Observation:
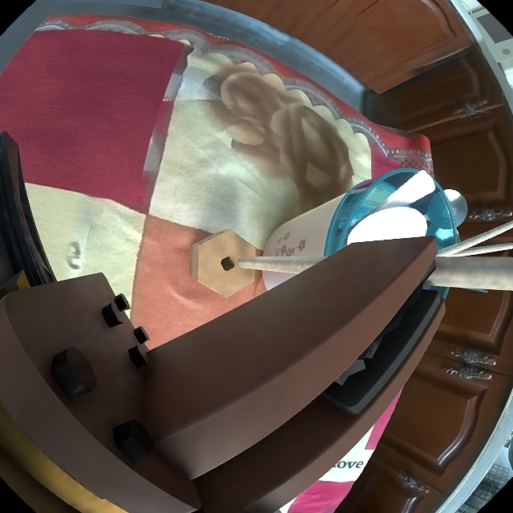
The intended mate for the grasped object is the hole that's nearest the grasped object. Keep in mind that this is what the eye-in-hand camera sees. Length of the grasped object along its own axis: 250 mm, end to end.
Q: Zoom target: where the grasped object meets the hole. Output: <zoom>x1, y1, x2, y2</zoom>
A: <zoom>190, 200, 290, 300</zoom>
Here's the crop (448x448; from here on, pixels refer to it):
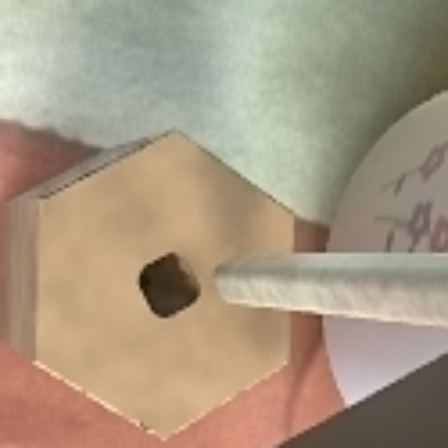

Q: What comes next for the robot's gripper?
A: Shift the grasped object 3 mm down in the image and 9 mm towards the camera. Then slide it straight in.

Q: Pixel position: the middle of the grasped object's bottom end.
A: [234, 278]

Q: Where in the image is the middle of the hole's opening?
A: [169, 285]

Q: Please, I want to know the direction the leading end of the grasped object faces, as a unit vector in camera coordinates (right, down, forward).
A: [-0.40, 0.00, 0.92]

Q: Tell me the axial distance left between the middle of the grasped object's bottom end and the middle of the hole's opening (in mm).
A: 7

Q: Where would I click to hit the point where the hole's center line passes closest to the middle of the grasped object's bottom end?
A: [182, 287]

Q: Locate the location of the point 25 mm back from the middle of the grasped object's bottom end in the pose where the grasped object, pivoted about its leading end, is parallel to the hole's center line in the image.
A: [298, 286]

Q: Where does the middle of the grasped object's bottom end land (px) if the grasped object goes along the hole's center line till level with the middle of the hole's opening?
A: [219, 276]
